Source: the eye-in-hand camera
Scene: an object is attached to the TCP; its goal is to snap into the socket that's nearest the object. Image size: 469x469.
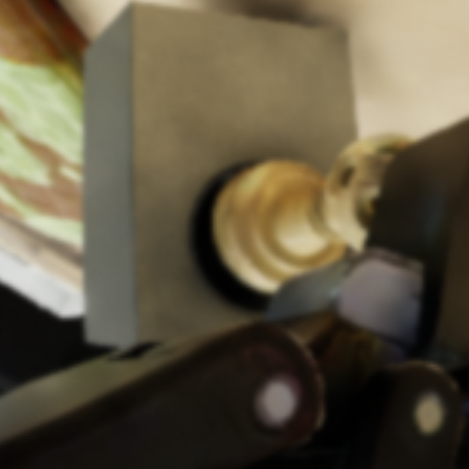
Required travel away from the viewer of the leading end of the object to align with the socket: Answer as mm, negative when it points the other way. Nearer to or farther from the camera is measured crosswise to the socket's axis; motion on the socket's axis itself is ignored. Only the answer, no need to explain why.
-2
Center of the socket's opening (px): [263, 239]
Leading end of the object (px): [273, 228]
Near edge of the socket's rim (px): [195, 254]
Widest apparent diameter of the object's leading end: 131 px
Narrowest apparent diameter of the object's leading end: 115 px
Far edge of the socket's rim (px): [326, 224]
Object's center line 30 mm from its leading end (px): [350, 207]
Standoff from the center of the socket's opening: 3 mm
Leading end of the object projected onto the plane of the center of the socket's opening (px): [268, 230]
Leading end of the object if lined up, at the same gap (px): [269, 238]
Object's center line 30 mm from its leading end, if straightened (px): [347, 210]
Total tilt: 2°
